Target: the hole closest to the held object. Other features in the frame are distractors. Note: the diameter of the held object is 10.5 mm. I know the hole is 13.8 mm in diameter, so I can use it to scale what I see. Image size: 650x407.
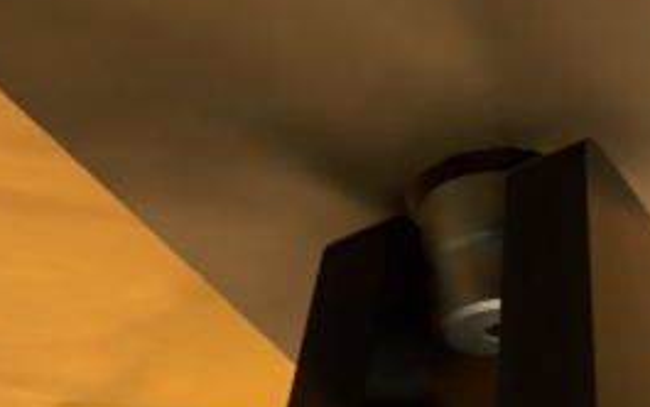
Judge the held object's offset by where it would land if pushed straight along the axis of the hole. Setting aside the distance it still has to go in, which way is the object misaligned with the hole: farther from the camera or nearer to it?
Nearer
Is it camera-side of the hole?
Yes.
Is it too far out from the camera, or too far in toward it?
Too far in toward the camera, 5.0 mm.
